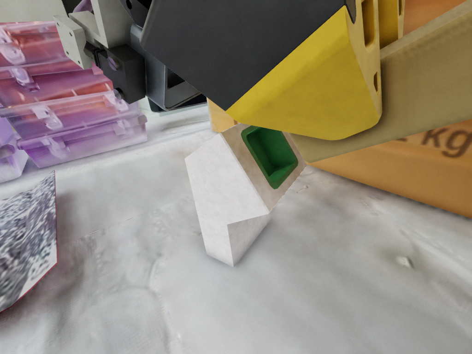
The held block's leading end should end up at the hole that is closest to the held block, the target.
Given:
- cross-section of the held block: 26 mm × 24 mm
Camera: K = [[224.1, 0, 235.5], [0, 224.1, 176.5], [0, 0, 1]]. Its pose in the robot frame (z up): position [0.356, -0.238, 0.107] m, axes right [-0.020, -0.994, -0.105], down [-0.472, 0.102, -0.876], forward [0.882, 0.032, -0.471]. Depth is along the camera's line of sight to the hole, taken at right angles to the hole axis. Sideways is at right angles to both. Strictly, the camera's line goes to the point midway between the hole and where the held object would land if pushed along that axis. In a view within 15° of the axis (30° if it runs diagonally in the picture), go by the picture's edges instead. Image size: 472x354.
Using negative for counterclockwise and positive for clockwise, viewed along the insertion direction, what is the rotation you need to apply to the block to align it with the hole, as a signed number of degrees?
+7°

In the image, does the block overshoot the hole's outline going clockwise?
No.

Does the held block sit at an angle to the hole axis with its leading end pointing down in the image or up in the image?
Up

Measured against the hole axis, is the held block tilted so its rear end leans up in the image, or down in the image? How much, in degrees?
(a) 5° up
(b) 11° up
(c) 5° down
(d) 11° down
c

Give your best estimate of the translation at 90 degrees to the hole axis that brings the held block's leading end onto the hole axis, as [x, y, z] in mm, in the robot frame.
[-0.4, -1.2, -1.9]

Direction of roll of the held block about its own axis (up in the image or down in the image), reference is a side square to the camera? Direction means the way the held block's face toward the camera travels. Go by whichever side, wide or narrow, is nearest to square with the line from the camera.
Down

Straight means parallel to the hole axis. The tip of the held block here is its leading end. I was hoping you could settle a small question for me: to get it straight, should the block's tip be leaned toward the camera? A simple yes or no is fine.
Yes

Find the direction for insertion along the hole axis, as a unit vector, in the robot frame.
[0.48, 0.70, -0.53]

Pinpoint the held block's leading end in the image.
(302,128)

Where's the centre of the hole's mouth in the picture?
(272,149)

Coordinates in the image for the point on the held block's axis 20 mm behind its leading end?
(348,109)

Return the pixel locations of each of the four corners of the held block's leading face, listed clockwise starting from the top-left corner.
(276,117), (300,95), (324,137), (304,165)

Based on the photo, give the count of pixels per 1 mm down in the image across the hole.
2.0

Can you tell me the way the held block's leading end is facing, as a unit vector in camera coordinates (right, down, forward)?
[-0.61, 0.19, 0.77]

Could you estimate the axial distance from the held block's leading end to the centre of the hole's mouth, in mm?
18.6

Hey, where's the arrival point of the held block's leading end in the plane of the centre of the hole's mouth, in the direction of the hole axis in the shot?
(270,146)

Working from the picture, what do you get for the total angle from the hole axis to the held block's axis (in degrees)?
8
